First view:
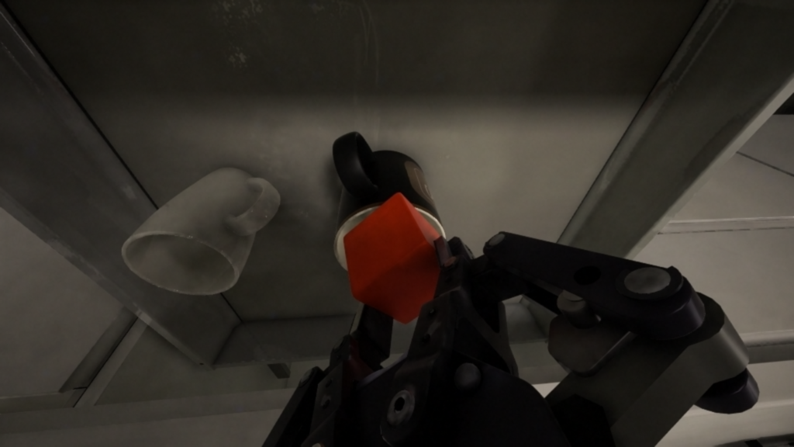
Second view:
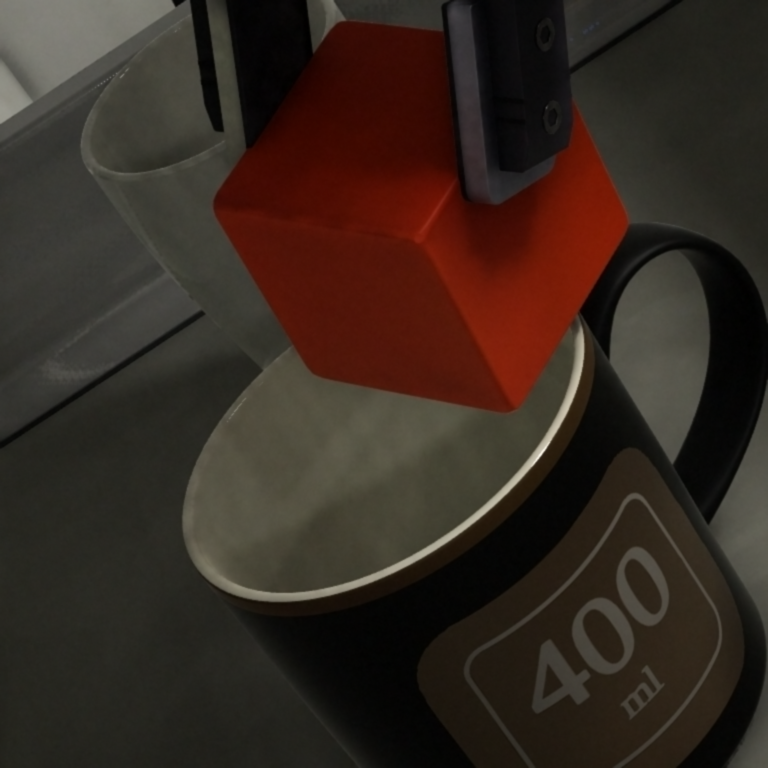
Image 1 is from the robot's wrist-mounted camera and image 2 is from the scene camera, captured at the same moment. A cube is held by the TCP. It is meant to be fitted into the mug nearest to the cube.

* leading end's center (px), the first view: x=392, y=233
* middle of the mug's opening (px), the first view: x=390, y=249
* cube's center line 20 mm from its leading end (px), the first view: x=400, y=253
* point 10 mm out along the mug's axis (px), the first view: x=391, y=258
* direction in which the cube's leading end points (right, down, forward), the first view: [-0.27, -0.59, 0.76]
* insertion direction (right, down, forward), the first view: [-0.09, -0.65, 0.75]
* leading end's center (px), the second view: x=471, y=301
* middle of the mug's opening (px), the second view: x=377, y=427
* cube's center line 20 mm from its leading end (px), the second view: x=434, y=232
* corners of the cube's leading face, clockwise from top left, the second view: x=431, y=192, x=634, y=223, x=515, y=420, x=310, y=378
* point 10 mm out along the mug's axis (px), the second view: x=353, y=391
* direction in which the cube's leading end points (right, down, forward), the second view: [0.37, 0.63, 0.68]
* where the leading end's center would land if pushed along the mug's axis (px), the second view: x=501, y=347
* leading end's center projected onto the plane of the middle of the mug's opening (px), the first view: x=391, y=222
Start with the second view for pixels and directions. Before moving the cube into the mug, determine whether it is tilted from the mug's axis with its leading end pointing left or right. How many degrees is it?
3° left
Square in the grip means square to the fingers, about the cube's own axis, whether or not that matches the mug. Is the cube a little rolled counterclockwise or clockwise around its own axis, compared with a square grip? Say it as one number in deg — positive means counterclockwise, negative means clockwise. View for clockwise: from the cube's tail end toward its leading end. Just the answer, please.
-1
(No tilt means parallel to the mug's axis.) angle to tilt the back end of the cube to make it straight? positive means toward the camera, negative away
-11°
